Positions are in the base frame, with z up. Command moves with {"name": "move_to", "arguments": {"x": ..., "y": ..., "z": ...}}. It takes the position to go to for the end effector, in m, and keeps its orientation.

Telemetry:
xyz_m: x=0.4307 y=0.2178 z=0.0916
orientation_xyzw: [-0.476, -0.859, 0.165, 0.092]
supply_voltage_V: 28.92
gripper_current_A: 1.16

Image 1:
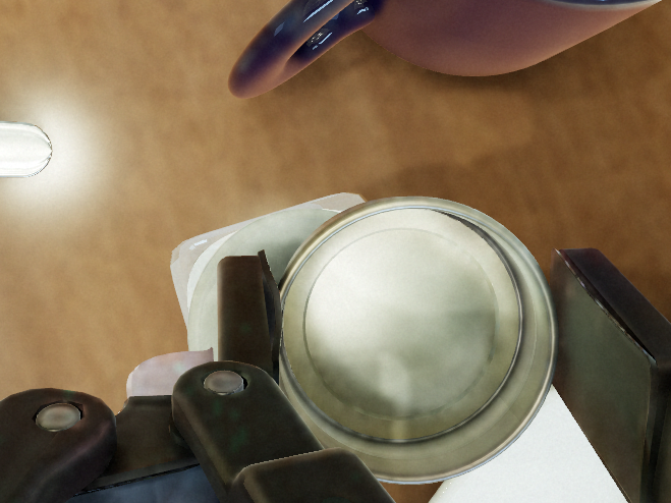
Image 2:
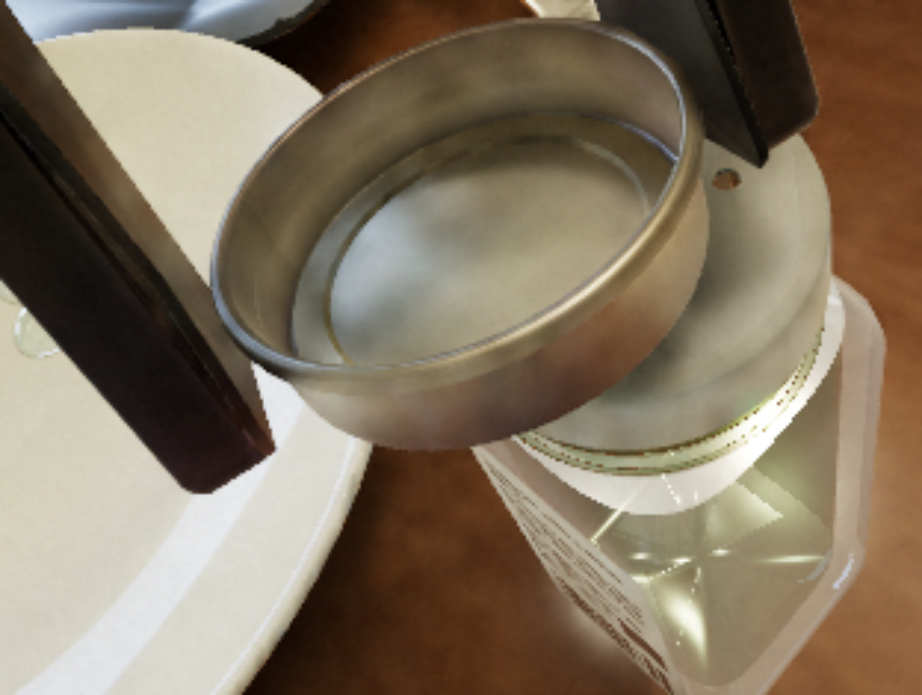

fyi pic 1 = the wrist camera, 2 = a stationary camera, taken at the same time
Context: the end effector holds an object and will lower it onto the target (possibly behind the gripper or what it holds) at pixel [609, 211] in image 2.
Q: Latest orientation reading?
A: [-0.476, -0.859, 0.165, 0.092]
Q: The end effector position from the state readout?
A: x=0.4307 y=0.2178 z=0.0916
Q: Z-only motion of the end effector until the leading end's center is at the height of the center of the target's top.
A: {"name": "move_to", "arguments": {"x": 0.4307, "y": 0.2178, "z": 0.0858}}
